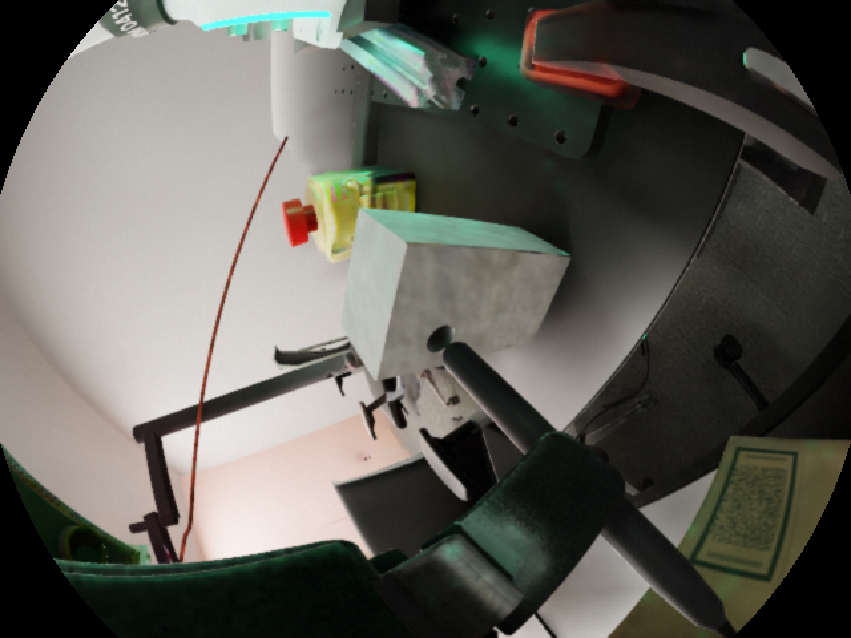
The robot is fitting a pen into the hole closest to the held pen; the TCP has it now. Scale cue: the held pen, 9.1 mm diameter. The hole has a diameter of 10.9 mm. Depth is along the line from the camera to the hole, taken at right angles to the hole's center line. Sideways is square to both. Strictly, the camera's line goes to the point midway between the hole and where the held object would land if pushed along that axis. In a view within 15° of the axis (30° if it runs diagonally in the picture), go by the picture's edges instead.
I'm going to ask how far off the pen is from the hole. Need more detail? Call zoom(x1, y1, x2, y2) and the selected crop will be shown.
zoom(360, 290, 550, 480)
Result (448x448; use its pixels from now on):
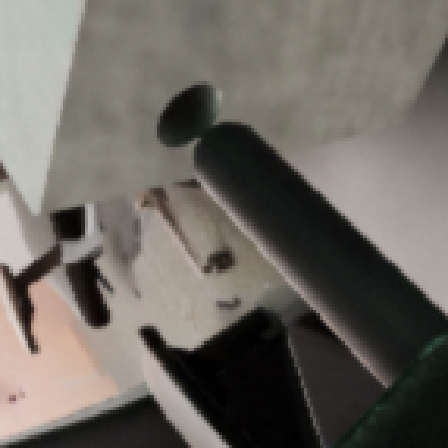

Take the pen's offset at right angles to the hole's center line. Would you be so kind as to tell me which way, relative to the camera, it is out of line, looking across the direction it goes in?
Toward the camera

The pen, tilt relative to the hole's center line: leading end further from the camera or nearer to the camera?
Further

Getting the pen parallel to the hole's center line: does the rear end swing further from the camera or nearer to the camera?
Further

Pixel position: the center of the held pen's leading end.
[216, 145]

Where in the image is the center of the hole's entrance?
[190, 116]

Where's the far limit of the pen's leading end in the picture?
[230, 159]

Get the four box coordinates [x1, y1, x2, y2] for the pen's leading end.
[187, 116, 244, 172]

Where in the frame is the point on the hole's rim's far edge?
[205, 132]

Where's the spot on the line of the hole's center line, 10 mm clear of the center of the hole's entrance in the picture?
[233, 161]

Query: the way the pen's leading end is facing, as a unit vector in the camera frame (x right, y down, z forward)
[-0.50, -0.50, 0.71]

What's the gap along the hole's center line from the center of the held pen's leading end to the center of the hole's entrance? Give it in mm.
9.5 mm

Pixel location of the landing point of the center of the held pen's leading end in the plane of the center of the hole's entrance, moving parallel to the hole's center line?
[174, 101]

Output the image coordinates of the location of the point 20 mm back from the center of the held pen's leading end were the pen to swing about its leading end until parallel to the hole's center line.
[320, 255]
